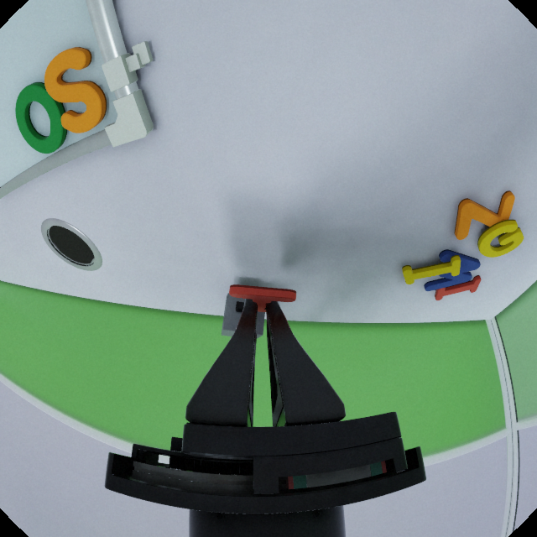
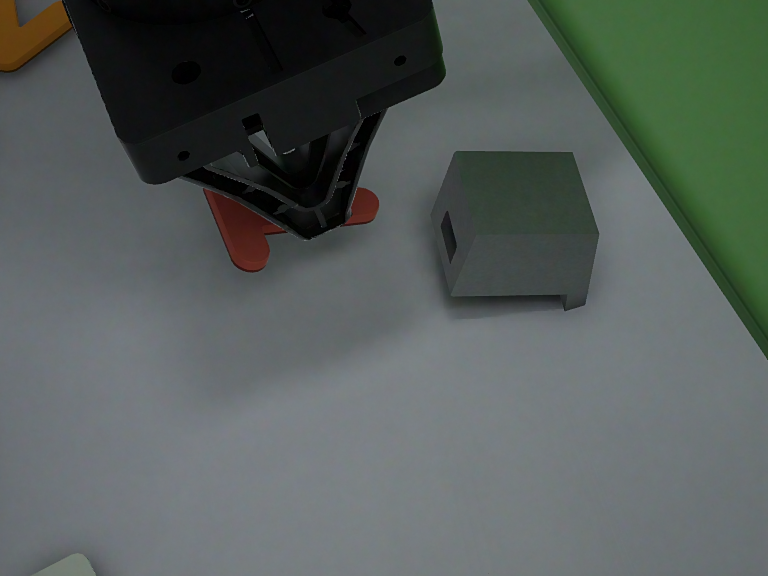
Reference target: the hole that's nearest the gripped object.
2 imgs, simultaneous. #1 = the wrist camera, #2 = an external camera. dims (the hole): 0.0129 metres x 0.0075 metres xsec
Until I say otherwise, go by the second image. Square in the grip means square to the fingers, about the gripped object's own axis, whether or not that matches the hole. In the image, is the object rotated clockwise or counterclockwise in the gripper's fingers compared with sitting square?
clockwise

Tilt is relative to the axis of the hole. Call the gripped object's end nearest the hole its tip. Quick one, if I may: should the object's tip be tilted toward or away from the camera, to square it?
Toward

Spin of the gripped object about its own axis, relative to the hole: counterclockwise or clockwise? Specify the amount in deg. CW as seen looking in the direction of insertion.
Counterclockwise, 1°

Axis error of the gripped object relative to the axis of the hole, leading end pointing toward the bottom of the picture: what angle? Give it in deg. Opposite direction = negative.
-6

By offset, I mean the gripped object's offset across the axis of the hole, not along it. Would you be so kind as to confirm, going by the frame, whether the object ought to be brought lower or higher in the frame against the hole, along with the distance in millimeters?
Lower, 8.7 mm

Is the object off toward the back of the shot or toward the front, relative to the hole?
Toward the back

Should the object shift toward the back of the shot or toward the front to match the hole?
Toward the front
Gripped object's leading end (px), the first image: (261, 308)
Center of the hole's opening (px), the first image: (245, 307)
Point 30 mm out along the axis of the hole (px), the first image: (251, 296)
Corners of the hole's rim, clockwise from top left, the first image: (236, 301), (254, 303), (253, 314), (235, 311)
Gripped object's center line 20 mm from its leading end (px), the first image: (261, 302)
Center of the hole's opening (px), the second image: (448, 236)
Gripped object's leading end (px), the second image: (377, 203)
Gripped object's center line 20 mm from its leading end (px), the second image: (306, 211)
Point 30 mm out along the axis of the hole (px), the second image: (338, 236)
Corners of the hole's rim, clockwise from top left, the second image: (447, 208), (457, 246), (450, 264), (440, 225)
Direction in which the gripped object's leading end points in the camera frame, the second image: [0.90, -0.13, 0.42]
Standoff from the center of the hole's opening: 19.0 mm
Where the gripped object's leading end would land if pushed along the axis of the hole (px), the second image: (446, 203)
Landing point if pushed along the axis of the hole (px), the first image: (256, 314)

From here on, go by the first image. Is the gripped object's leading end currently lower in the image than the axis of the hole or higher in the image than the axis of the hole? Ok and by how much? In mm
Lower, 4.5 mm

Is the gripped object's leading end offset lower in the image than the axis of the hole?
Yes
